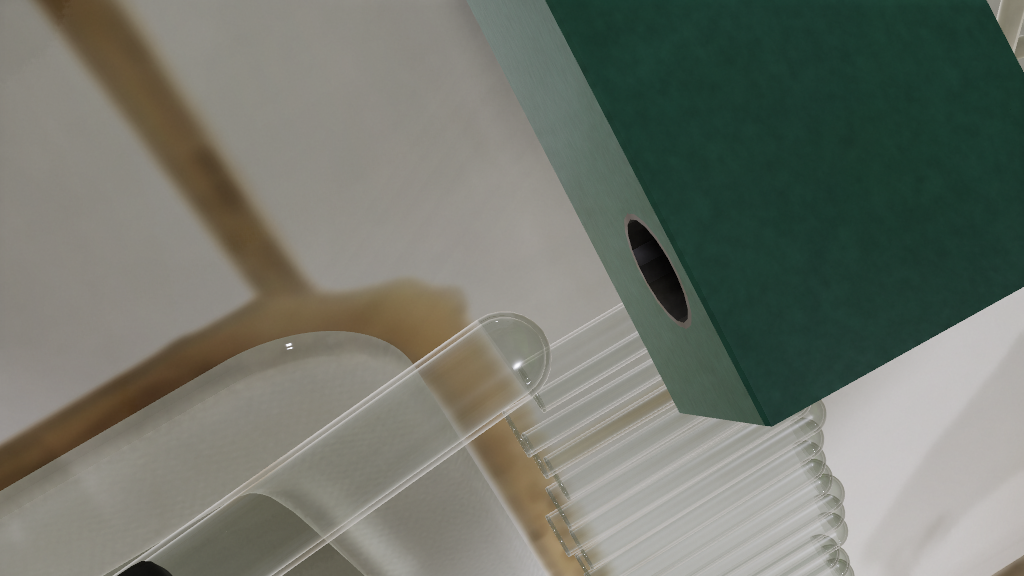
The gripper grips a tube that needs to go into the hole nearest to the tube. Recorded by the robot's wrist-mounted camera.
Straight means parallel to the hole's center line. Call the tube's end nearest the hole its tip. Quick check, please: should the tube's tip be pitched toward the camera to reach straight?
No
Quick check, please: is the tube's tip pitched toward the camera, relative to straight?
Yes
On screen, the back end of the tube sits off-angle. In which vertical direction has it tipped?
Down
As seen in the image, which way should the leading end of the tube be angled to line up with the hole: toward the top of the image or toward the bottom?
bottom
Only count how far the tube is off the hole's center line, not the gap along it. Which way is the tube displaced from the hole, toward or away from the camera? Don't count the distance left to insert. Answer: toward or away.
away
